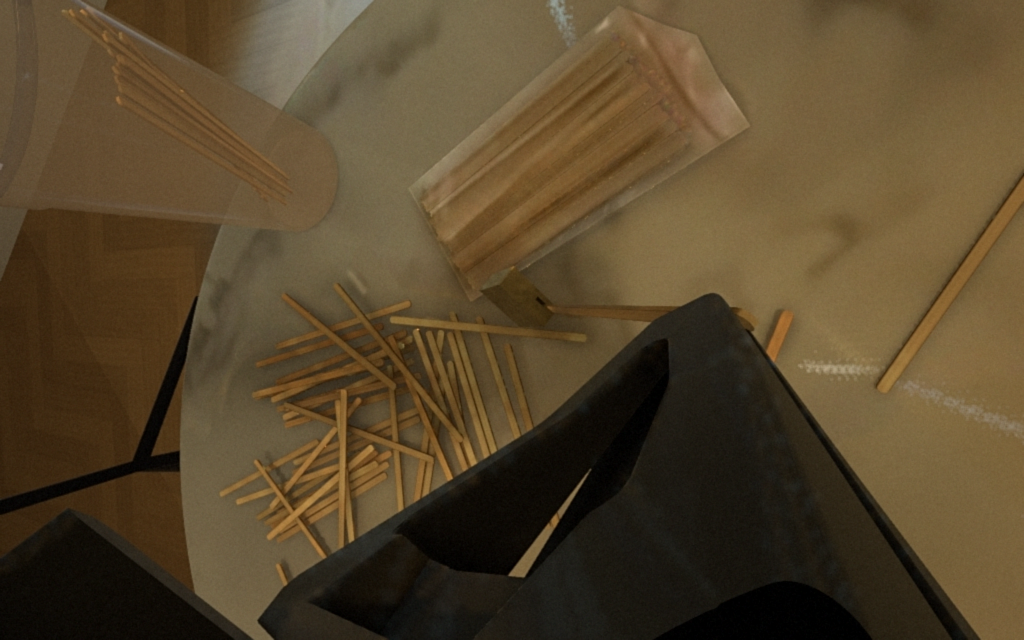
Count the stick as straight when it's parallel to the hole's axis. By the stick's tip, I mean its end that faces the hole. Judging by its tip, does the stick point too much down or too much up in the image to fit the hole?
up
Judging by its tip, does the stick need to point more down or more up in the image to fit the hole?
down
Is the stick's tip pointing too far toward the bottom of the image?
No
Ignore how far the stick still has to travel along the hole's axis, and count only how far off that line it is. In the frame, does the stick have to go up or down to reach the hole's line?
It has to go up in the frame.
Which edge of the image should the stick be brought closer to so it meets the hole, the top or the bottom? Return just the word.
top
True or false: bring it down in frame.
False
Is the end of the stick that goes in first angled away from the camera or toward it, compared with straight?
away
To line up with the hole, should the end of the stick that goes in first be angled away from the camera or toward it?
toward
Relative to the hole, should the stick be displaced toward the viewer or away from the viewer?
Toward the viewer
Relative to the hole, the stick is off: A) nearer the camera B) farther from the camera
B
